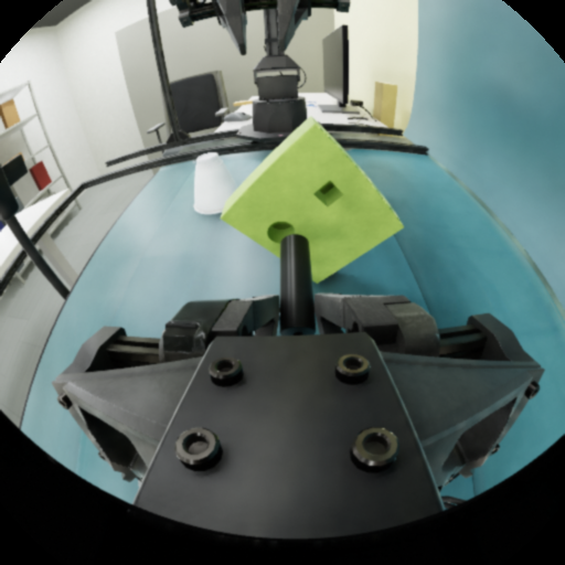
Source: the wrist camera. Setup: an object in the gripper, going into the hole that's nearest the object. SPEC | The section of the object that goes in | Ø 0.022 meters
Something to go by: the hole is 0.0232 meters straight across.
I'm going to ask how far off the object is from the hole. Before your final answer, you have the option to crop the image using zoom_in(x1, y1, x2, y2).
zoom_in(200, 140, 390, 330)
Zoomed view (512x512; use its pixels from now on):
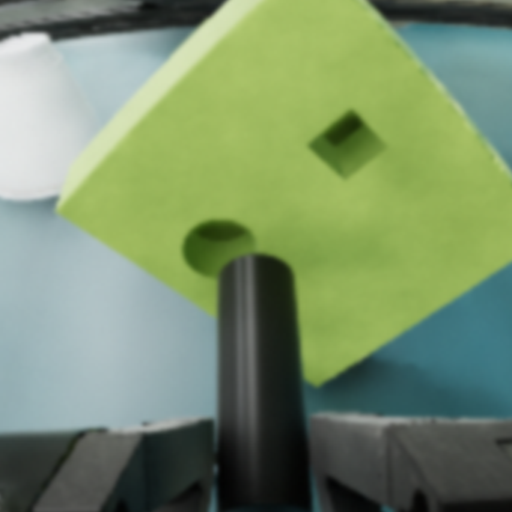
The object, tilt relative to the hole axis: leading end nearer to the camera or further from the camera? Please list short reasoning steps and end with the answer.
Leading end at (256,279)
50 mm back along its center line: (262,435)
If it were straight, that would be at (264,419)
The difference has a component of 17.3 px further from the camera
At about 2.56 px/mm, that's 17.3 / 2.56 = 6.8 mm
Its tail end leans asin(6.8 / 50) = 8° that way, so its leading end points nearer to the camera
Final answer: nearer
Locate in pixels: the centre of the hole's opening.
(220,250)
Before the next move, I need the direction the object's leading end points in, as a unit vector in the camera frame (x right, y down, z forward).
[0.00, -0.84, 0.55]
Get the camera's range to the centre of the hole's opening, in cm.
20.4 cm
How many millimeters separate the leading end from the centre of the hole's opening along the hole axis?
17.8 mm
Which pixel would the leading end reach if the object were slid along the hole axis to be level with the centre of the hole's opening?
(253,241)
